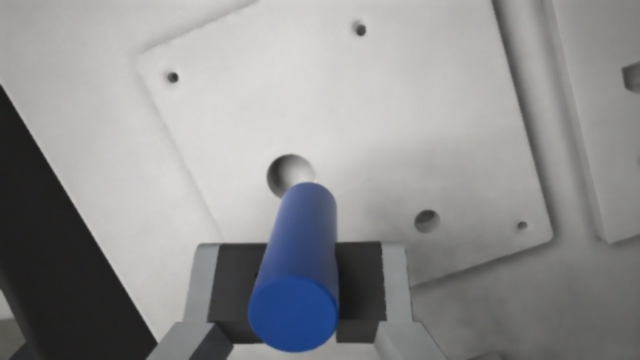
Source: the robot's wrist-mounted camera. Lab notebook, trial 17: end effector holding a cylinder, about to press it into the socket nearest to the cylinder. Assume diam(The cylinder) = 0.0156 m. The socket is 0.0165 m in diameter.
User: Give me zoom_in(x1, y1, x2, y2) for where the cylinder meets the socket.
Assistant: zoom_in(190, 130, 420, 360)
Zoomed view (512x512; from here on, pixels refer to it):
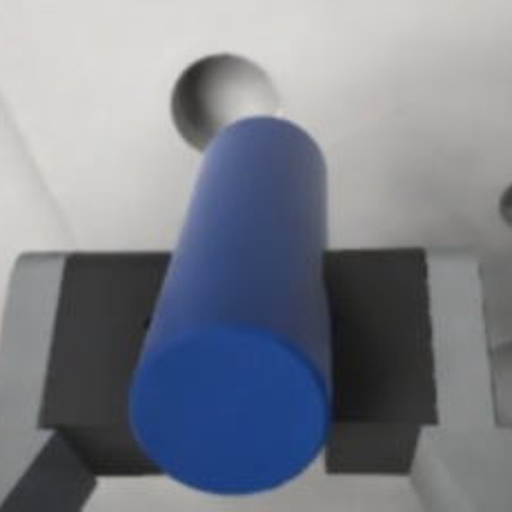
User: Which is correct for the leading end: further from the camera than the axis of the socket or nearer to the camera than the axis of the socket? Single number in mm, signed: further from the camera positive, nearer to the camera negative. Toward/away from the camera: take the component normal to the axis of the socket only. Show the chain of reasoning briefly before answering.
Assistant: Leading end at (263, 174), socket at (225, 107)
Gap along the axis ≈ 30.2 mm
Pushed straight in, it lands at (274, 100)
Its miss has a component of 17.0 px nearer to the camera
Scale that way ≈ 6.24 px/mm
Offset = 17.0 / 6.24 = 2.7 mm
Final answer: -2.7
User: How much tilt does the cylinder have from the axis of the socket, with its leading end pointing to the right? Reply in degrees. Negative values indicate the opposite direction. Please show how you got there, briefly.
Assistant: Leading end at (263, 174)
30 mm back along its center line: (246, 293)
If it were straight, that would be at (247, 293)
The difference has a component of 0.7 px to the left
At about 10.59 px/mm, that's 0.7 / 10.59 = 0.1 mm
Its rear end leans asin(0.1 / 30) = 0° that way
Final answer: 0
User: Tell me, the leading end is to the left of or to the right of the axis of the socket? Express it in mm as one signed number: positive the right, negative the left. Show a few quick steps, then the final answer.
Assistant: Leading end at (263, 174), socket at (225, 107)
Gap along the axis ≈ 30.2 mm
Pushed straight in, it lands at (274, 100)
Its miss has a component of 45.8 px to the right
Scale that way ≈ 6.58 px/mm
Offset = 45.8 / 6.58 = 7.0 mm
Final answer: +7.0
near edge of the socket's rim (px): (236, 55)
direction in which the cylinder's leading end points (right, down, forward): [0.03, -0.31, 0.95]
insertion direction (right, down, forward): [0.03, -0.31, 0.95]
